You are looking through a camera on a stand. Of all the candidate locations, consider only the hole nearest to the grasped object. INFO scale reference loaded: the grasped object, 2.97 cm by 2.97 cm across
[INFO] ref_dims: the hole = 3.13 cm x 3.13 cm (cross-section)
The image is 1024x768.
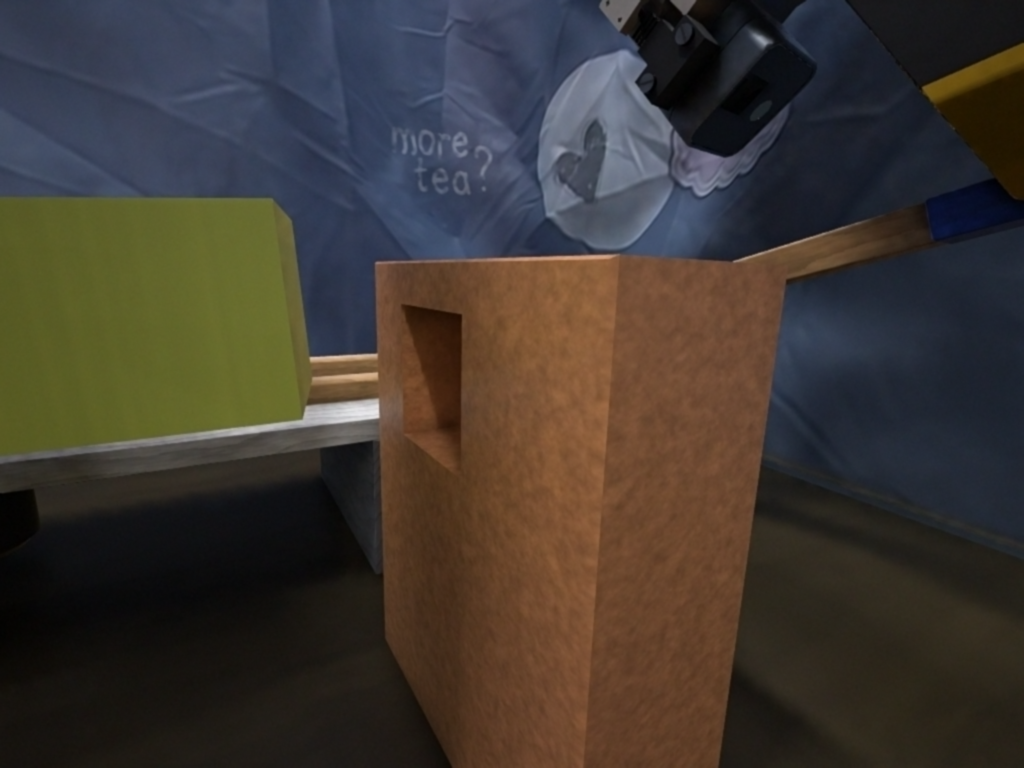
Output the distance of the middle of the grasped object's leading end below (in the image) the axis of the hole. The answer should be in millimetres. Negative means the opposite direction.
-15.1
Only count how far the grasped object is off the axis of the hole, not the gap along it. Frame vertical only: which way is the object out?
Toward the top
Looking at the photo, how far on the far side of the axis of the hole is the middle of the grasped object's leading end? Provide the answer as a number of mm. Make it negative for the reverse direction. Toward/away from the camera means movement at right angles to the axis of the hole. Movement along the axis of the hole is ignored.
-11.0
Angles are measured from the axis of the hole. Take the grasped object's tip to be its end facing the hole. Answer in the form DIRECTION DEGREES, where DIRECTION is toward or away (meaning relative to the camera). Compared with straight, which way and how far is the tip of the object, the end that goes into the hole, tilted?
toward 14
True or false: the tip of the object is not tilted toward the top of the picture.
False
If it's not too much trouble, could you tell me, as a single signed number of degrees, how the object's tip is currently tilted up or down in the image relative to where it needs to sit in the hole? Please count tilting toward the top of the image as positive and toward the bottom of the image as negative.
+2°
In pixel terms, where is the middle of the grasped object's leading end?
(296, 307)
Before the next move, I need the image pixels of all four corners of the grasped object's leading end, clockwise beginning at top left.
(271, 198), (291, 220), (312, 379), (302, 419)
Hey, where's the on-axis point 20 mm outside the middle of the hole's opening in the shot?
(329, 392)
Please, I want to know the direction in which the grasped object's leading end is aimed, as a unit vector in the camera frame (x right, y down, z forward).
[0.95, -0.11, 0.30]
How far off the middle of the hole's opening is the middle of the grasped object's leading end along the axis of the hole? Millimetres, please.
26.3 mm
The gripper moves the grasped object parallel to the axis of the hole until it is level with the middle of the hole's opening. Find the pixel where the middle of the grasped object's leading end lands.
(445, 306)
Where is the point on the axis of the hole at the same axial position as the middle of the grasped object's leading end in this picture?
(293, 395)
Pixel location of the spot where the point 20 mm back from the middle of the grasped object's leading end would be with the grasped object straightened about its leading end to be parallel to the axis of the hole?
(145, 308)
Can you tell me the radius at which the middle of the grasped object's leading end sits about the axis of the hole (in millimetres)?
18.6 mm
